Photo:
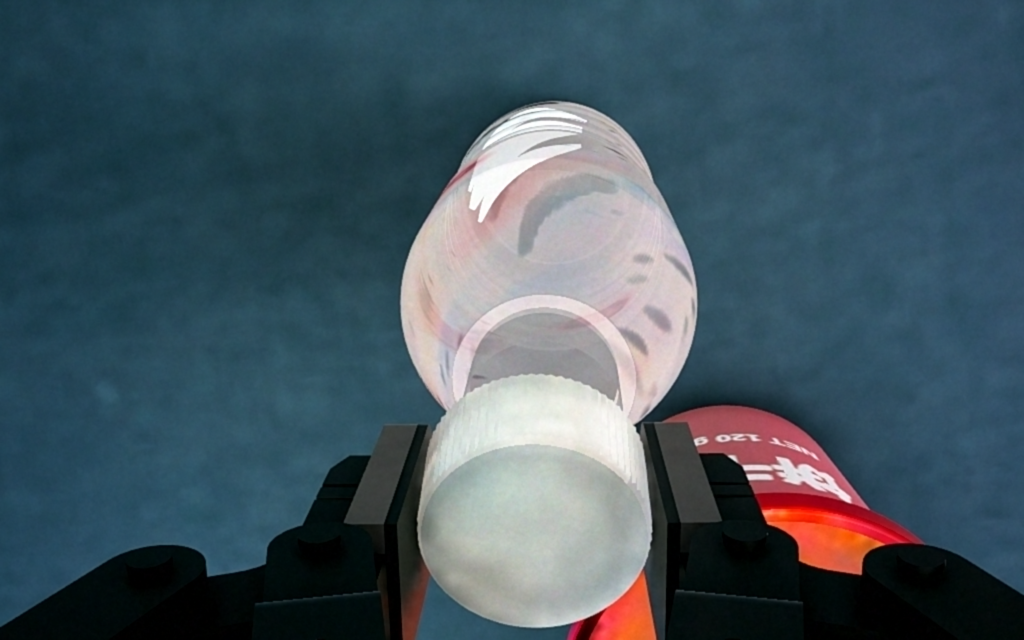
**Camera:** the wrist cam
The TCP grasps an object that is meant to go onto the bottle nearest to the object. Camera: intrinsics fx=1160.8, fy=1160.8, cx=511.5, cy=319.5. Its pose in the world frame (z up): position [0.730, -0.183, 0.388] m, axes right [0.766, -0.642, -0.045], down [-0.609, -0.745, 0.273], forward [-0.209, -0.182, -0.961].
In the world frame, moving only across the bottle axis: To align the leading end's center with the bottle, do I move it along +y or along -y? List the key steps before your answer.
Move right ≈ 0.5 mm, along [0.73, -0.68, 0.00]
Move to the far side ≈ -3.2 mm, along [-0.68, -0.73, 0.00]
y: 0.5 × -0.68 + -3.2 × -0.73 = 2.0 mm
So: +y

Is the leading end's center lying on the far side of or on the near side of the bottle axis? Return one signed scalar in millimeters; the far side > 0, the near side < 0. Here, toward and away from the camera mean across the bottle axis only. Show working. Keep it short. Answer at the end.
Leading end at (535, 467), bottle at (543, 385)
Gap along the axis ≈ 28.7 mm
Pushed straight on, it lands at (539, 402)
Its miss has a component of 17.4 px to the far side
Scale that way ≈ 5.45 px/mm
Offset = 17.4 / 5.45 = 3.2 mm
So: +3.2

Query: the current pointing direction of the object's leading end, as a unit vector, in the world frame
[0.11, 0.15, -0.98]

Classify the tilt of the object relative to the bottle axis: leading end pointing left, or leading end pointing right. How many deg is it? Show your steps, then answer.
Leading end at (535, 467)
10 mm back along its center line: (534, 507)
If it were straight, that would be at (533, 495)
The difference has a component of 1.5 px right
At about 7.06 px/mm, that's 1.5 / 7.06 = 0.2 mm
Its rear end leans asin(0.2 / 10) = 1° that way, so its leading end points left
So: 1° left

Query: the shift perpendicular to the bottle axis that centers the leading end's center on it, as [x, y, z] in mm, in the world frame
[2.5, 2.0, 0.0]

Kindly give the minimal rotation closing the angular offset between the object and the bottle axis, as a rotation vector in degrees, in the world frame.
[-9, 6, 0]

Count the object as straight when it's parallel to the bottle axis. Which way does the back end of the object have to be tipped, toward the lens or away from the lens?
Toward the lens

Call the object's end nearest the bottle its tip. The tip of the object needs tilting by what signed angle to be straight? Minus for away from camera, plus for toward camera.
-11°

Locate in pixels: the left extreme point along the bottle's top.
(450, 379)

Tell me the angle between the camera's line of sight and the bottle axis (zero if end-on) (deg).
19

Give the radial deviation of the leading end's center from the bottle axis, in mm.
3.2
